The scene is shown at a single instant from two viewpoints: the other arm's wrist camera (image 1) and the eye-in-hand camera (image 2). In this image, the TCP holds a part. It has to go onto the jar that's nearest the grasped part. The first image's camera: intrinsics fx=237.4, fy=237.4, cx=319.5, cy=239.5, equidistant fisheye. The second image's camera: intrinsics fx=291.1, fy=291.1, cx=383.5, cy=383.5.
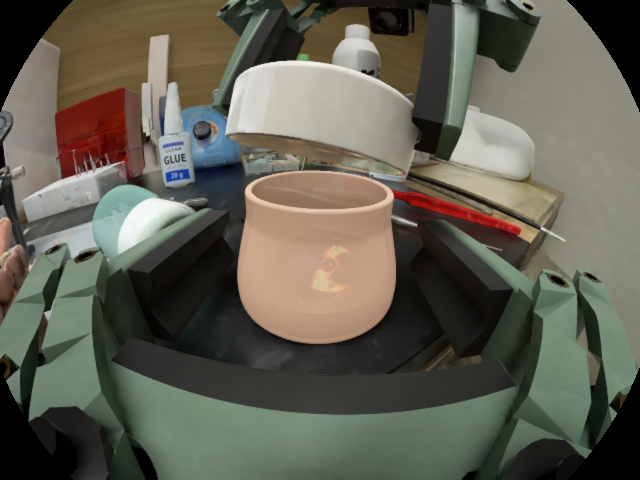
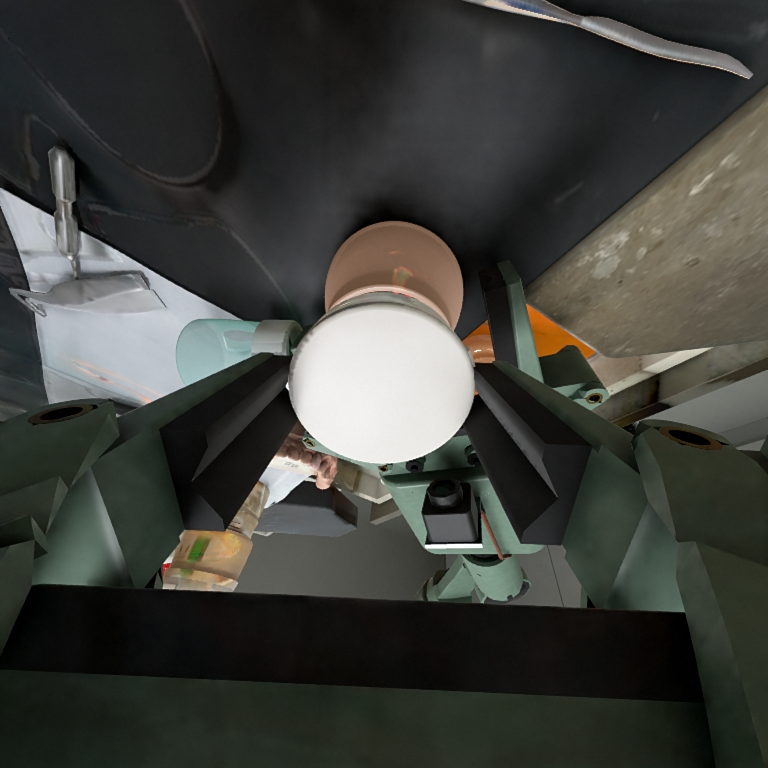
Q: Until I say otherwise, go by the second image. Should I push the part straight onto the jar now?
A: Not yet. Tilt the part's tail end 3 degrees left and 16 degrees farther from the camera, pivoting on its leading end. Shift the part 0.31 cm closer to the camera. Then slide it straight on.
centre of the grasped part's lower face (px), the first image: (315,154)
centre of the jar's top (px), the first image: (319,185)
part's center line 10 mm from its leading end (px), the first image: (322,124)
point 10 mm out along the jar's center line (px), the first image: (320,155)
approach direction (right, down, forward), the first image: [-0.03, 0.88, 0.47]
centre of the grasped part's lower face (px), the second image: (382,371)
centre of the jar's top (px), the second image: (386,346)
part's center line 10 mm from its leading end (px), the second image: (381,384)
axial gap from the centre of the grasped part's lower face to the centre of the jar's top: 1.06 cm
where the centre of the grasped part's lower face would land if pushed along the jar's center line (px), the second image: (385,352)
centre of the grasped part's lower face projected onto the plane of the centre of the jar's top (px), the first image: (314,186)

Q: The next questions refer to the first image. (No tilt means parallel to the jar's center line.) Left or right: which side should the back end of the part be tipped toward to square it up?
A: Left

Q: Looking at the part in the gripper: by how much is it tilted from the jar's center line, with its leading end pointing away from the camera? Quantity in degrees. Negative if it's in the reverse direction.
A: -12

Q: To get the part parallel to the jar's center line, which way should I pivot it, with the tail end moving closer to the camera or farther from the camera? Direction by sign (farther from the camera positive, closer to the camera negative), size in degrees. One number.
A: -12
